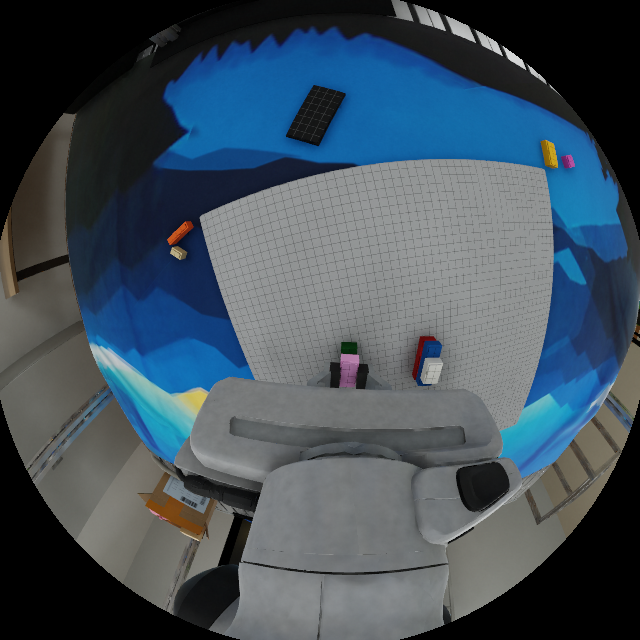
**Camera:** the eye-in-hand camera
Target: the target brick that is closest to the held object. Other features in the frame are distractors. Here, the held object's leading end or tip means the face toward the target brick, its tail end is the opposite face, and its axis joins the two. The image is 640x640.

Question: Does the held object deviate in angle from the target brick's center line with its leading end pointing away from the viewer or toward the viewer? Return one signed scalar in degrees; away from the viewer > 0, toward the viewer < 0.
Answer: -8
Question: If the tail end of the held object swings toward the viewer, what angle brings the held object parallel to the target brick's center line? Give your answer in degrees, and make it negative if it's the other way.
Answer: +8
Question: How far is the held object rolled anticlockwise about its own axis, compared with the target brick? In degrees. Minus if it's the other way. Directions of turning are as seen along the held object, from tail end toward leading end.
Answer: -3
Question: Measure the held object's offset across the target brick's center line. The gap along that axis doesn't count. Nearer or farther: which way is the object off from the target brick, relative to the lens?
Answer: Nearer
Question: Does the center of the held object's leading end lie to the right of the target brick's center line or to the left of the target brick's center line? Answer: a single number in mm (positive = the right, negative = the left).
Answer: -0.4
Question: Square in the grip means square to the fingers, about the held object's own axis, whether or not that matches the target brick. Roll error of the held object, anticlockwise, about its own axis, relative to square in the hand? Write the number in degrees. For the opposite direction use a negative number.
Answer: -1
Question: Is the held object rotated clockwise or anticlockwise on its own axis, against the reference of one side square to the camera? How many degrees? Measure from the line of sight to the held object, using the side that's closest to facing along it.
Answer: 6° clockwise
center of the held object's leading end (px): (348, 367)
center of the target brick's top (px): (348, 361)
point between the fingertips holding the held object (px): (348, 368)
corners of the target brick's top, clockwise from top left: (342, 348), (356, 348), (354, 374), (340, 373)
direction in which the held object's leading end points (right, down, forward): [0.10, -0.51, 0.85]
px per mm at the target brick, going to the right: 1.0
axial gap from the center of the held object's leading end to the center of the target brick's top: 12.9 mm
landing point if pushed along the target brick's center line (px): (348, 359)
